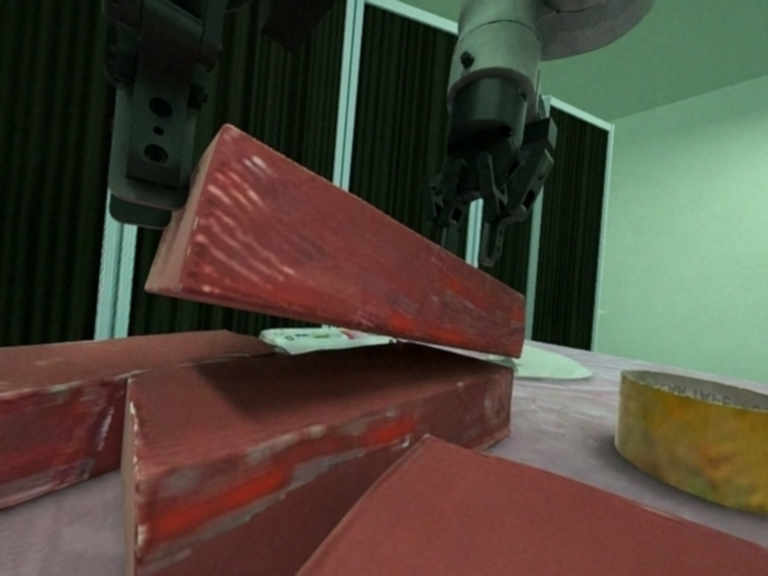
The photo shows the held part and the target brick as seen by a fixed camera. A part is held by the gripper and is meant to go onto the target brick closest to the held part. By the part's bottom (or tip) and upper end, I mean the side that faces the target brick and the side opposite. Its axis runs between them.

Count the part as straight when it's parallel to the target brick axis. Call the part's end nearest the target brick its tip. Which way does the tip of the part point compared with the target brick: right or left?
Left
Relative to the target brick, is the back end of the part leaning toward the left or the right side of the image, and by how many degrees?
Toward the right side, 5.9 degrees
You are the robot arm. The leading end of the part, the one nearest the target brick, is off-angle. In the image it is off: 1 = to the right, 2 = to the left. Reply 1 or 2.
2
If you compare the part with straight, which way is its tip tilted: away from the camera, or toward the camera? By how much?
Toward the camera, 9.7 degrees
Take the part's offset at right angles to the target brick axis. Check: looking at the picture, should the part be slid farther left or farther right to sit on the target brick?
Farther left
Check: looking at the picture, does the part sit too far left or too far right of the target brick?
Too far right
